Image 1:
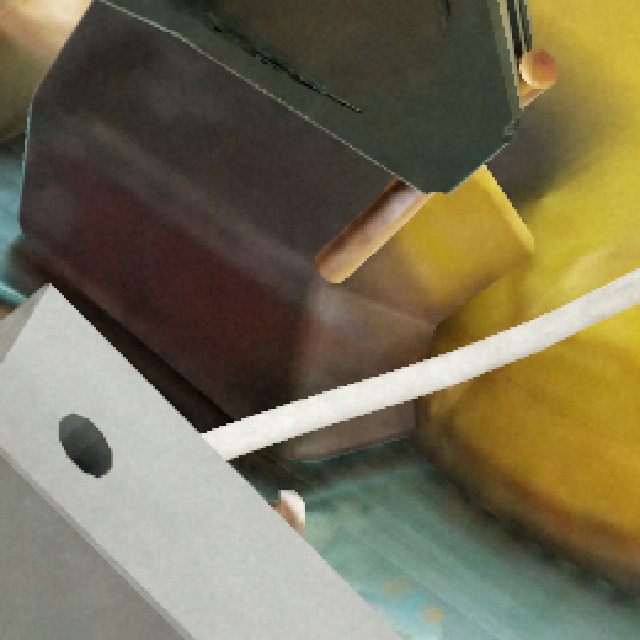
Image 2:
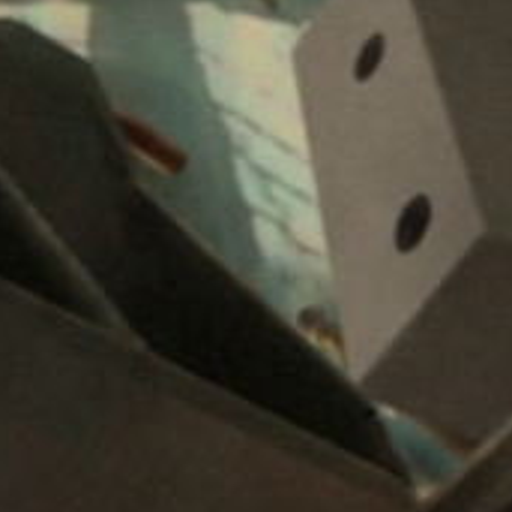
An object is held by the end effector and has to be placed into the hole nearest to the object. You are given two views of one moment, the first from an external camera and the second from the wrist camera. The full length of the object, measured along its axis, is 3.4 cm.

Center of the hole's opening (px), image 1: (85, 445)
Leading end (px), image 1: (329, 268)
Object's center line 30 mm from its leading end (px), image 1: (522, 82)
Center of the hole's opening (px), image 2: (412, 223)
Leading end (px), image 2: (178, 163)
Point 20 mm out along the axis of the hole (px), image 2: (269, 164)
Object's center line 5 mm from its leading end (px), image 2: (147, 145)
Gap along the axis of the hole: 28 mm
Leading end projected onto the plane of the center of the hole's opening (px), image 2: (378, 245)
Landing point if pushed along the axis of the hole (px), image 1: (123, 430)
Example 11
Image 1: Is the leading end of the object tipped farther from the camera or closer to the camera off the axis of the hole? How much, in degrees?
Farther, 14.1 degrees
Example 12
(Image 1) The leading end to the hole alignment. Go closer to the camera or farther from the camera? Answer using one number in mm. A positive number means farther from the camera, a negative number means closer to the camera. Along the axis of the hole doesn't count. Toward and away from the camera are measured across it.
-7
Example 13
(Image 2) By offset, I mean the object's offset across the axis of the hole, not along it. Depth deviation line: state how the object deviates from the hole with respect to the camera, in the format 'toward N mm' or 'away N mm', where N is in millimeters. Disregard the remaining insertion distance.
away 6 mm
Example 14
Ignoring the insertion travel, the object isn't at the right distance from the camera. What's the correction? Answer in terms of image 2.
Bring it closer to the camera.
